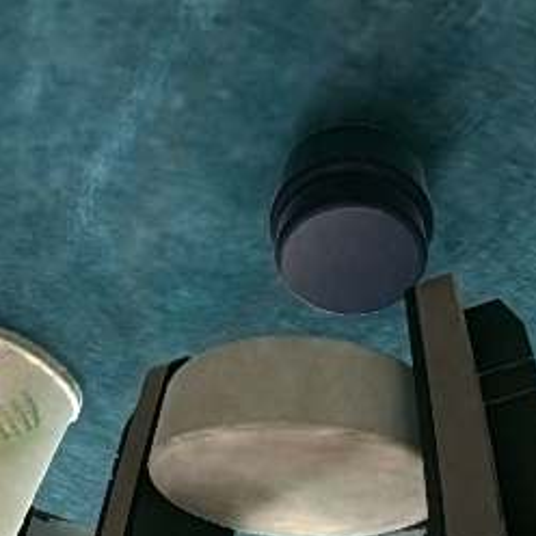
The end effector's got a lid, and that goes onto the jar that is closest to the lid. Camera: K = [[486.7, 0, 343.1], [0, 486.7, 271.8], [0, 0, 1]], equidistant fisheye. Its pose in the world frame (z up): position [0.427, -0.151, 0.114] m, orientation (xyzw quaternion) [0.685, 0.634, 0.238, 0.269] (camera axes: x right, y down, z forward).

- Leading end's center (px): x=303, y=421
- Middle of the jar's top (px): x=351, y=265
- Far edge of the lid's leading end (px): x=306, y=475
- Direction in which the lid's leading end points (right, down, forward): [0.01, -0.68, 0.74]
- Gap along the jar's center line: 45 mm
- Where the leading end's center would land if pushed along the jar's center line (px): x=319, y=231
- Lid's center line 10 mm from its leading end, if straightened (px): x=298, y=483
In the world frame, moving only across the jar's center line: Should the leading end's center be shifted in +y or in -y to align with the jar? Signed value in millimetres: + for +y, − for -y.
6
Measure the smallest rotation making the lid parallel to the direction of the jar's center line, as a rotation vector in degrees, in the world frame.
[0, -1, 0]
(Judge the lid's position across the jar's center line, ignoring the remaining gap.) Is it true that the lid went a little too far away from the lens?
No
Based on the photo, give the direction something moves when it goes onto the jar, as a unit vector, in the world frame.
[0.00, 0.00, -1.00]
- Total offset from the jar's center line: 12 mm
